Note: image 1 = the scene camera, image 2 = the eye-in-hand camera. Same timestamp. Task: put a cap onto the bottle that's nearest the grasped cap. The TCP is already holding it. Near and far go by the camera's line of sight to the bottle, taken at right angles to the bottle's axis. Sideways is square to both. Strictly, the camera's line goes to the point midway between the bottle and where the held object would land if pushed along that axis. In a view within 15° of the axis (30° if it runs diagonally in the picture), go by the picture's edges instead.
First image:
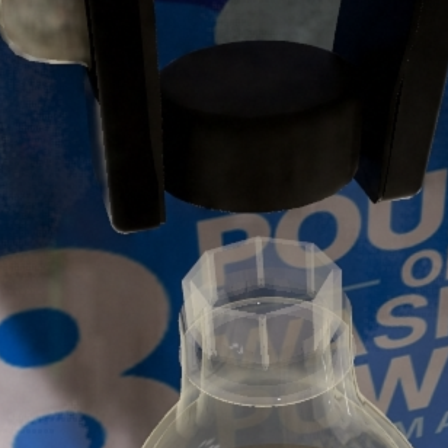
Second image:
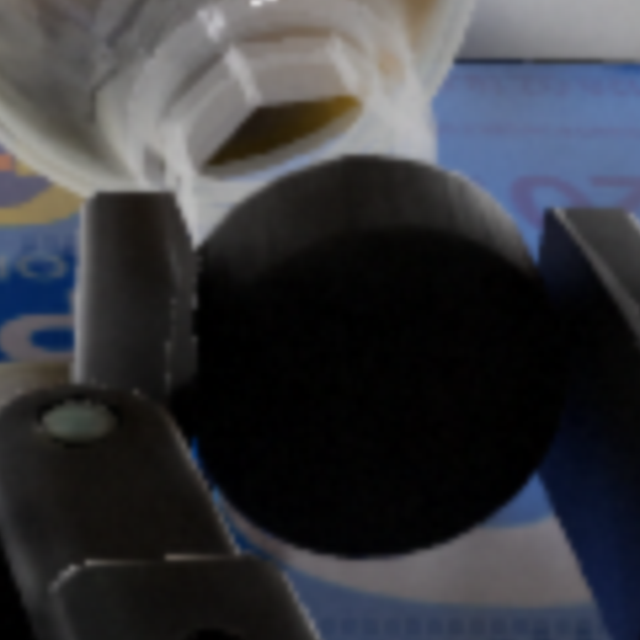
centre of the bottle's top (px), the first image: [259, 274]
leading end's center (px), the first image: [251, 161]
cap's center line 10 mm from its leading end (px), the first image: [253, 98]
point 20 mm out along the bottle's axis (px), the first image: [253, 160]
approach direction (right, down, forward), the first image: [0.18, 0.81, 0.55]
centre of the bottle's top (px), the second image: [309, 204]
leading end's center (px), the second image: [358, 324]
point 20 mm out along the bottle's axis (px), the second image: [356, 322]
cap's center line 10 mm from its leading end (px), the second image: [378, 386]
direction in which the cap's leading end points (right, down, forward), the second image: [0.01, -0.42, 0.91]
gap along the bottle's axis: 19.8 mm
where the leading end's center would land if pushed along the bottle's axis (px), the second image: [311, 207]
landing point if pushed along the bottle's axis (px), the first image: [257, 273]

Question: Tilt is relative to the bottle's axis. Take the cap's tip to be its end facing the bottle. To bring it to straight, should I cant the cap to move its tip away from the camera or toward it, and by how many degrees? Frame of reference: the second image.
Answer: Tip toward the camera, 5°

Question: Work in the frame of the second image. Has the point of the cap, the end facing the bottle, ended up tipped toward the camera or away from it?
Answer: Away from it

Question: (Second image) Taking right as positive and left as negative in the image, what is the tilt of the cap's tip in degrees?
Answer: 2°

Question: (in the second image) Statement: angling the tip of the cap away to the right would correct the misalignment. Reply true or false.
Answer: false

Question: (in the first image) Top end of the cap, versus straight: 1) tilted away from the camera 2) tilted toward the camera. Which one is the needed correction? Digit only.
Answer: 1

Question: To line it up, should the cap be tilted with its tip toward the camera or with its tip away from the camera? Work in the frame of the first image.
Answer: Tilt it 2° with its tip toward the camera.
